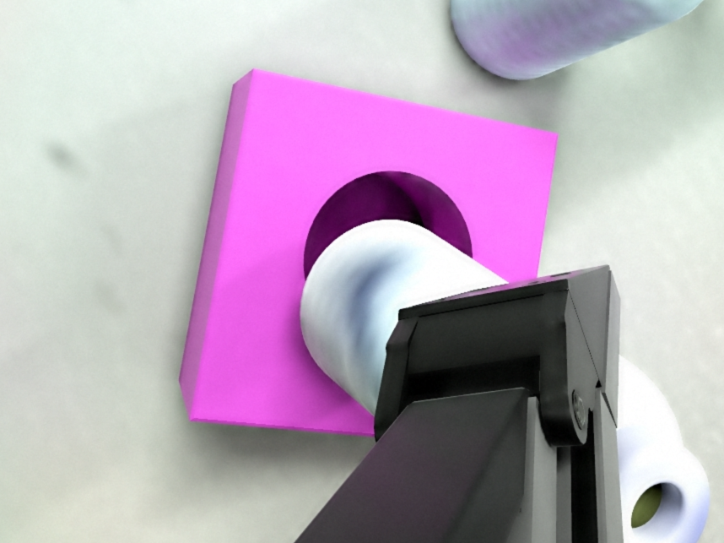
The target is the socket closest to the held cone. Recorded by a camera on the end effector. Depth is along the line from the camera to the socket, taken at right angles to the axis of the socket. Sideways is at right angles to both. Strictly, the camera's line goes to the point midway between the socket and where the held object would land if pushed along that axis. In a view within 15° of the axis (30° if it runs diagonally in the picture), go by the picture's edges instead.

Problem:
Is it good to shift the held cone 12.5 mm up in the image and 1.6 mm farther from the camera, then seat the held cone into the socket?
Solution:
Not yet. Tilt the held cone's tail end 5 degrees up in the image and 6 degrees closer to the camera, pivoting on its leading end. Then make that move, and slide it straight in.
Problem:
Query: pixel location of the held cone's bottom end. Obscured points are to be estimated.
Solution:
(380, 302)
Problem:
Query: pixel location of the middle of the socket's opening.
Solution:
(390, 260)
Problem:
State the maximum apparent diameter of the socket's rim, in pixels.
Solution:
180 px
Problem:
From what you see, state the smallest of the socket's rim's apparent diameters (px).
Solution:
167 px
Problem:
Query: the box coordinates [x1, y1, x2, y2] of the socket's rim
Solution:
[303, 171, 472, 350]
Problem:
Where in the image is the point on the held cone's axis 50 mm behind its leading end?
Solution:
(460, 364)
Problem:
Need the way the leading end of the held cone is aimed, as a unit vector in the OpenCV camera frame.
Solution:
[-0.34, -0.09, 0.94]
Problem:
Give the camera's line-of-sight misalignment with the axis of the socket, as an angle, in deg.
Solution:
20 degrees
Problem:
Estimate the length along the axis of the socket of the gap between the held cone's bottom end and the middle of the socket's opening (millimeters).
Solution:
9.7 mm
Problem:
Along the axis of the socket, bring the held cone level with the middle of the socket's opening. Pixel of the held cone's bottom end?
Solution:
(370, 297)
